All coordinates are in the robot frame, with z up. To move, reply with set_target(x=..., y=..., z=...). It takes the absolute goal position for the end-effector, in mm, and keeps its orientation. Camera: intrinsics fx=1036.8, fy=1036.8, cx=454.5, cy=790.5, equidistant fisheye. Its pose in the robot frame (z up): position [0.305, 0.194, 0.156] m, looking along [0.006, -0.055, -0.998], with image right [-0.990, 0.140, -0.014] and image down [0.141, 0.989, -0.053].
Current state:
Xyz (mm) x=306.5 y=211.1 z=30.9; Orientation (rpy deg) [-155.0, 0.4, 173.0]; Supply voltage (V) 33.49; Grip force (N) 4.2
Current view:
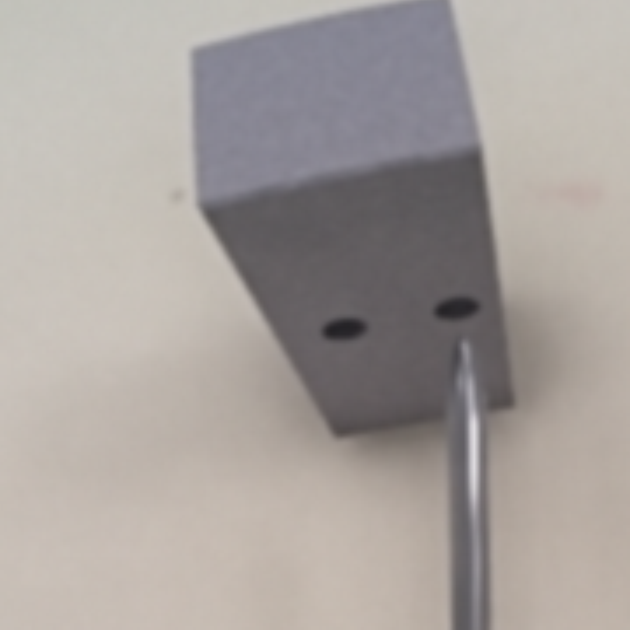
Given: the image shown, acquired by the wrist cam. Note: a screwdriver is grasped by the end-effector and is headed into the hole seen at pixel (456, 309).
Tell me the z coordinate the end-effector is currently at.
30.9 mm

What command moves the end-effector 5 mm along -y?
set_target(x=306.5, y=206.1, z=30.9)

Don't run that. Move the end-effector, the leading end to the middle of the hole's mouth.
set_target(x=306.2, y=201.8, z=21.6)
